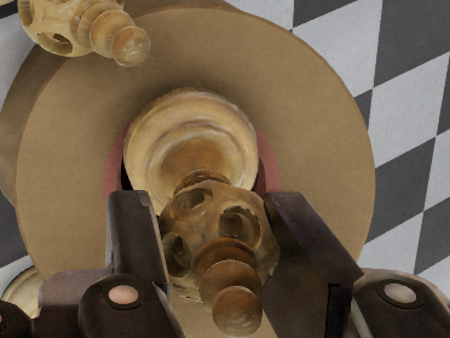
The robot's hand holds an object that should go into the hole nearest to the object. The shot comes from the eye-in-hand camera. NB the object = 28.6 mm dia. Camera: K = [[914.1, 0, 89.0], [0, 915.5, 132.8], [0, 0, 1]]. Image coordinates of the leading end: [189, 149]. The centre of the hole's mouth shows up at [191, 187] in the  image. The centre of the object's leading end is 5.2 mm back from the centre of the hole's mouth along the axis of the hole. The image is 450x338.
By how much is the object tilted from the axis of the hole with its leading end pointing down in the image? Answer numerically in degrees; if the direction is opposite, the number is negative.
-14
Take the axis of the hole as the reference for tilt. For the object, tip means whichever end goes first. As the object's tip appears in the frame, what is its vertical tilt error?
Tip tilted up
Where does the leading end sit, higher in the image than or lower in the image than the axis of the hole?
Higher
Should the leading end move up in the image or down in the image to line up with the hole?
Down
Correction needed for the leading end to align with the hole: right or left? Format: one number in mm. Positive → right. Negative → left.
1
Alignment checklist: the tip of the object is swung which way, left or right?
left
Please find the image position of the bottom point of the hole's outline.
[190, 260]
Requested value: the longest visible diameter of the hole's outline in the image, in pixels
150 px
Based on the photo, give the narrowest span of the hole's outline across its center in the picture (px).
147 px
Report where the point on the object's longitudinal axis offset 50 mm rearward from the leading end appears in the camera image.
[224, 261]
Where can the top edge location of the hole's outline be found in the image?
[192, 111]
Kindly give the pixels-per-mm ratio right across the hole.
4.5
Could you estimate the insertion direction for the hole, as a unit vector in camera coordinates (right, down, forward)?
[0.09, -0.11, 0.99]
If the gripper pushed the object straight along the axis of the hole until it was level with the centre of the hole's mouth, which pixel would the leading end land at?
[189, 146]
